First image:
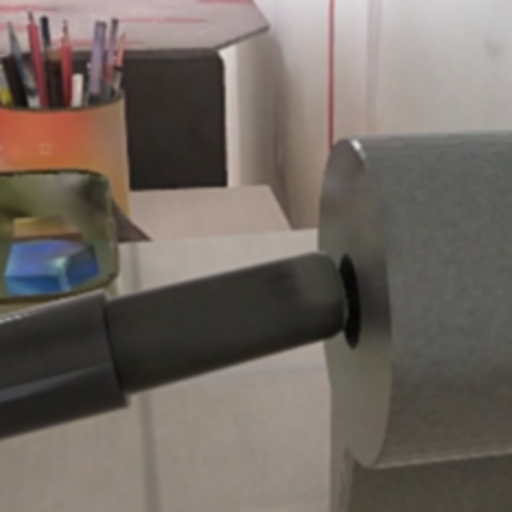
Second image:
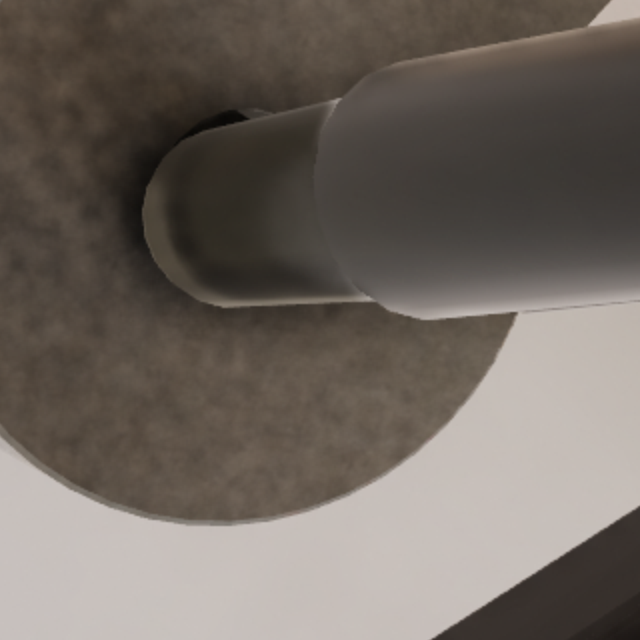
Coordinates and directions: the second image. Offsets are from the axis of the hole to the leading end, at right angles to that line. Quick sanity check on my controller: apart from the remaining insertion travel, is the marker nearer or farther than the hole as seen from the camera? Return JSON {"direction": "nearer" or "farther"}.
{"direction": "nearer"}

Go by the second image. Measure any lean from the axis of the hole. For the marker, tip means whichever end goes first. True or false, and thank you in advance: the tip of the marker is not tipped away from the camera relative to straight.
True

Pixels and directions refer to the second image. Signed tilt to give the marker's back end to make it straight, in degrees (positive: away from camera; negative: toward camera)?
-3.9°

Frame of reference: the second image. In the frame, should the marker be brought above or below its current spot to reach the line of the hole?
Above

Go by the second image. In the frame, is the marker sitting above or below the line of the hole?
Below

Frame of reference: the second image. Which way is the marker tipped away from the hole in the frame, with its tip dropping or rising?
dropping
